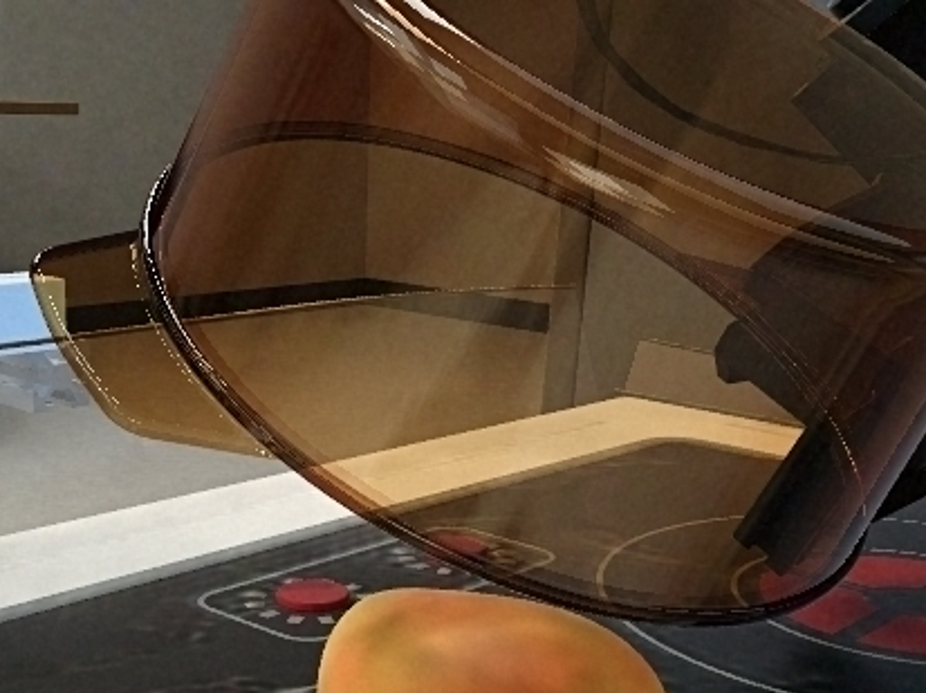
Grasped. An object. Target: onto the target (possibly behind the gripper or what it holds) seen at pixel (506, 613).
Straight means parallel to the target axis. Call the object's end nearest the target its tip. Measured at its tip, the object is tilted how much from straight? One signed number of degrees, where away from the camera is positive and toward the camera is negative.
+21°

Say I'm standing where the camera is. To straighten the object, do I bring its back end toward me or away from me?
Away

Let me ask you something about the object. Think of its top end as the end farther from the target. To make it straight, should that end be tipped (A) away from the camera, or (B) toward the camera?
A

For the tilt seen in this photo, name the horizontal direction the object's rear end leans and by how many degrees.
Right, 22°

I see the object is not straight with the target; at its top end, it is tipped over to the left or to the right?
It is tipped to the right.

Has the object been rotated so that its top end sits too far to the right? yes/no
yes
